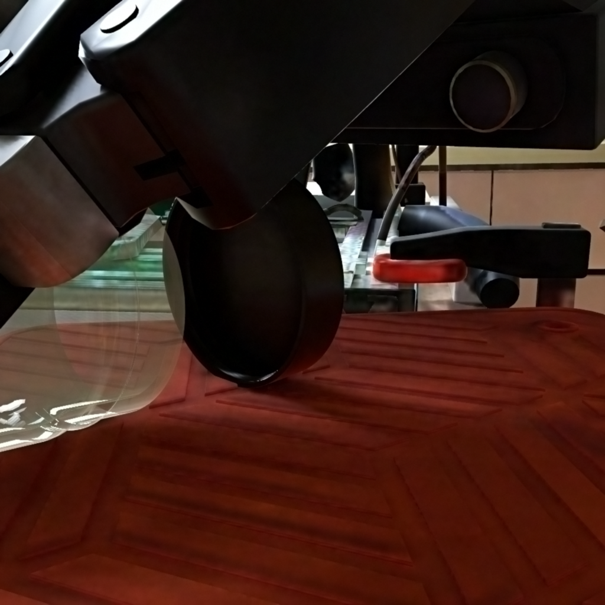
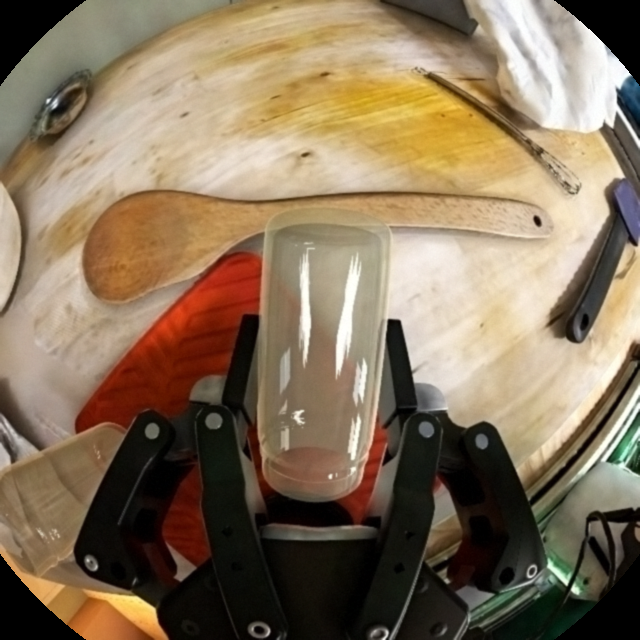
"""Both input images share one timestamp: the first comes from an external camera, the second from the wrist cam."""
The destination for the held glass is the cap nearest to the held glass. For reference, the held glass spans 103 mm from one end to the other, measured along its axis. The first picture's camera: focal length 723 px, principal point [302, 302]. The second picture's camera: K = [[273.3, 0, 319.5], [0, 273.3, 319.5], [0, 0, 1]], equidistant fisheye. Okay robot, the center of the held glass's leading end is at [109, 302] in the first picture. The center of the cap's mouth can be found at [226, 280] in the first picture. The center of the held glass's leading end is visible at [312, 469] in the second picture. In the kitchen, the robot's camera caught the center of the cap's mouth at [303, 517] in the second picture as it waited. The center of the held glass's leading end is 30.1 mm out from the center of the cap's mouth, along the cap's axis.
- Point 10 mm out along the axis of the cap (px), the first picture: [191, 287]
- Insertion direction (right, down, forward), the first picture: [0.70, -0.18, 0.69]
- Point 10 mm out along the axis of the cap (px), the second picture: [306, 502]
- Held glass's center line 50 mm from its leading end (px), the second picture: [320, 363]
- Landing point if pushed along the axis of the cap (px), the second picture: [303, 518]
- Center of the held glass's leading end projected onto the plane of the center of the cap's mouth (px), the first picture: [226, 278]

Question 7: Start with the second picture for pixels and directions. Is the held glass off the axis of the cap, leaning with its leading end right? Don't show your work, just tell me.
Yes

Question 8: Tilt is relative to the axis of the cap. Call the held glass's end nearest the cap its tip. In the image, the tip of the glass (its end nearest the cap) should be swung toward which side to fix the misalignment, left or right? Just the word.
left

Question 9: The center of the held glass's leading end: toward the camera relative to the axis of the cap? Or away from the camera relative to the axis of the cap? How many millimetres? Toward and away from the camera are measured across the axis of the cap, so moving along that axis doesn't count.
Toward, 0.5 mm

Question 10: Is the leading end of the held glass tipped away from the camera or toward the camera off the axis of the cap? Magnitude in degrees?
Away, 8°

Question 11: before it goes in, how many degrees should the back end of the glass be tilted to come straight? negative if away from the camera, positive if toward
-8°

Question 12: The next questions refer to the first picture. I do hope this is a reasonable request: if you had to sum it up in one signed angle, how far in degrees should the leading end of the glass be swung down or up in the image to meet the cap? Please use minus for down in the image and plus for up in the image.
+6°
